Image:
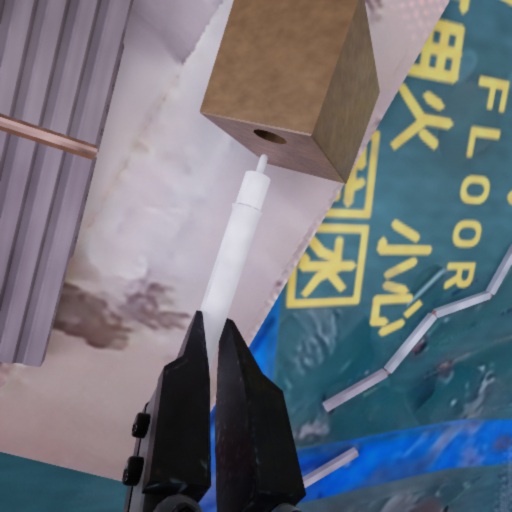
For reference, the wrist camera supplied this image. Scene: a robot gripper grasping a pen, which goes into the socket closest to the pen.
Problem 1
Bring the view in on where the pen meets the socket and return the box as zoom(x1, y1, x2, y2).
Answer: zoom(180, 110, 340, 270)
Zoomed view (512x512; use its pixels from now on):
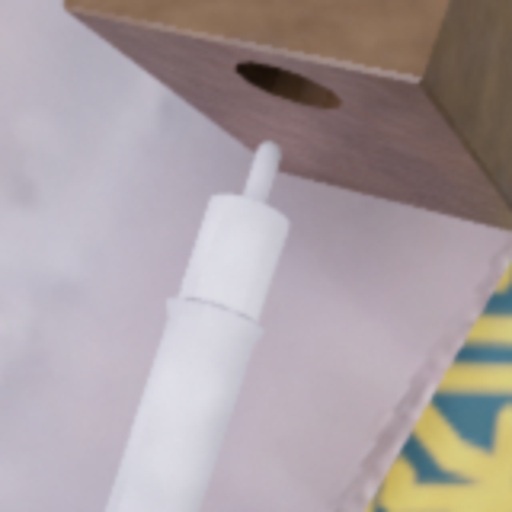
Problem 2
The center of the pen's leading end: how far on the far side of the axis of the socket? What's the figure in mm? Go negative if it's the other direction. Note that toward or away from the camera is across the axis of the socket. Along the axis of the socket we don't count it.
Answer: 5.0
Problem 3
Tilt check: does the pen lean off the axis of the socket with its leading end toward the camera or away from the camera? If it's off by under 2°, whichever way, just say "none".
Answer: away
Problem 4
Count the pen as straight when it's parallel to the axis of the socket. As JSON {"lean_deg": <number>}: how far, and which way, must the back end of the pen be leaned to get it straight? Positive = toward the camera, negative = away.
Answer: {"lean_deg": -9}
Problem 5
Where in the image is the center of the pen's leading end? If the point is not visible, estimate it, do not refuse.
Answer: [272, 142]
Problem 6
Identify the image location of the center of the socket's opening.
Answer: [288, 86]
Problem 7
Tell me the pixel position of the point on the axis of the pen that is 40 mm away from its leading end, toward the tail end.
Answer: [164, 474]
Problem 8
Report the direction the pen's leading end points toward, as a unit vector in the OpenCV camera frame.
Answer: [0.31, -0.95, 0.05]
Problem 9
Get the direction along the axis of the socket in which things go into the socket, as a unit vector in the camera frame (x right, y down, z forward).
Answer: [0.32, -0.94, -0.10]
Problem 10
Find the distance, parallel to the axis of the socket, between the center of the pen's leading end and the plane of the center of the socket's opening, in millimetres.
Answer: 5.3 mm
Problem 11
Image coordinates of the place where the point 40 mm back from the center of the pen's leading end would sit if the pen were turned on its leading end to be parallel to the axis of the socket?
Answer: [163, 471]
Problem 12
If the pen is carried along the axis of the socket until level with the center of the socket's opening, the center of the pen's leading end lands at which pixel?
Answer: [287, 97]
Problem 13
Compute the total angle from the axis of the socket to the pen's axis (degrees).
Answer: 9°
